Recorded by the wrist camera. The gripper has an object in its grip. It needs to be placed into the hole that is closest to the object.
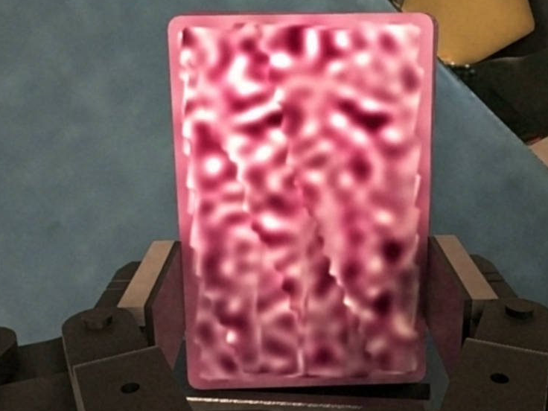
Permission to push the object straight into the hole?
No. Twist the object 8° clockwise, as seen from its back end. Then push it straight in.
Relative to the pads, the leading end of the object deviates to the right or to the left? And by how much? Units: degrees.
Left, 1°
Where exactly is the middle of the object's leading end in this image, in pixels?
(306, 381)
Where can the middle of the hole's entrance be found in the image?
(307, 385)
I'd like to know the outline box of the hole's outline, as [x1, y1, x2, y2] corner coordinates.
[183, 372, 432, 400]
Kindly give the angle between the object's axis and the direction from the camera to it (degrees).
61°
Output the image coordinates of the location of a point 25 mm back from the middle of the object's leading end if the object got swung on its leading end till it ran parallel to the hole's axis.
(306, 288)
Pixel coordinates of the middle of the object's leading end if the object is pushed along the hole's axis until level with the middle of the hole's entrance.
(306, 384)
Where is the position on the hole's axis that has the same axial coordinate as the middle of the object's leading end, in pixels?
(307, 382)
